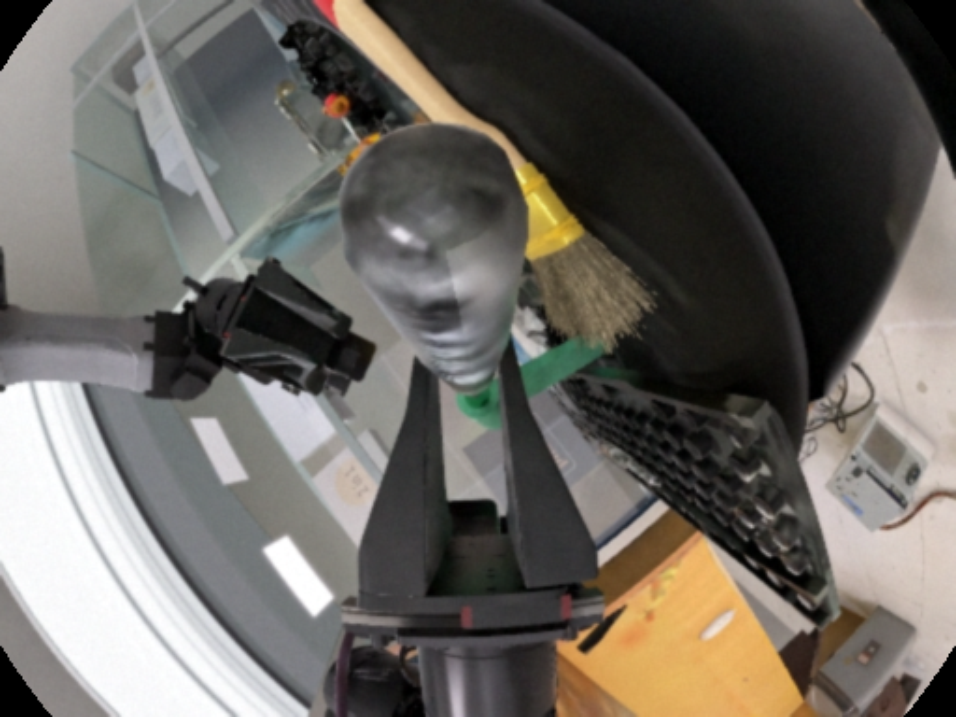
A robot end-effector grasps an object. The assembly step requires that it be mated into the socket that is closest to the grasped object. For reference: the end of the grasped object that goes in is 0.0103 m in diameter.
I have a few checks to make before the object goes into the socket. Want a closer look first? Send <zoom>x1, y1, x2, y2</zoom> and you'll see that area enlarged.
<zoom>370, 300, 560, 490</zoom>
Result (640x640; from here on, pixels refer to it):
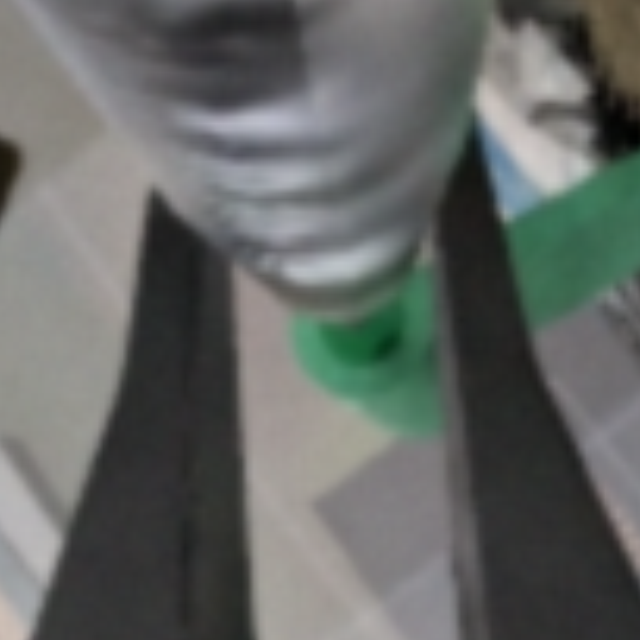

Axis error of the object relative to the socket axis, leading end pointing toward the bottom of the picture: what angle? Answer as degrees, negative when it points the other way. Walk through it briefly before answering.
Leading end at (353, 315)
50 mm back along its center line: (336, 240)
If it were straight, that would be at (225, 196)
The difference has a component of 48.9 px toward the bottom of the picture
At about 8.89 px/mm, that's 48.9 / 8.89 = 5.5 mm
Its rear end leans asin(5.5 / 50) = 6° that way, so its leading end points toward the top of the picture
Answer: -6

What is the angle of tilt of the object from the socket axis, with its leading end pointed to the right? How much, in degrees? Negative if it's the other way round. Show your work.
Leading end at (353, 315)
50 mm back along its center line: (336, 240)
If it were straight, that would be at (225, 196)
The difference has a component of 107.1 px to the right
At about 8.85 px/mm, that's 107.1 / 8.85 = 12.1 mm
Its rear end leans asin(12.1 / 50) = 14° that way, so its leading end points to the left
Answer: -14
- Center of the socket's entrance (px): (362, 322)
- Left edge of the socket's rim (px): (318, 325)
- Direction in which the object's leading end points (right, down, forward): [0.03, 0.25, 0.97]
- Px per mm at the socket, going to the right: 6.6
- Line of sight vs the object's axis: 9°
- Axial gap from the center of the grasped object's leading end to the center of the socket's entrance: 4.5 mm
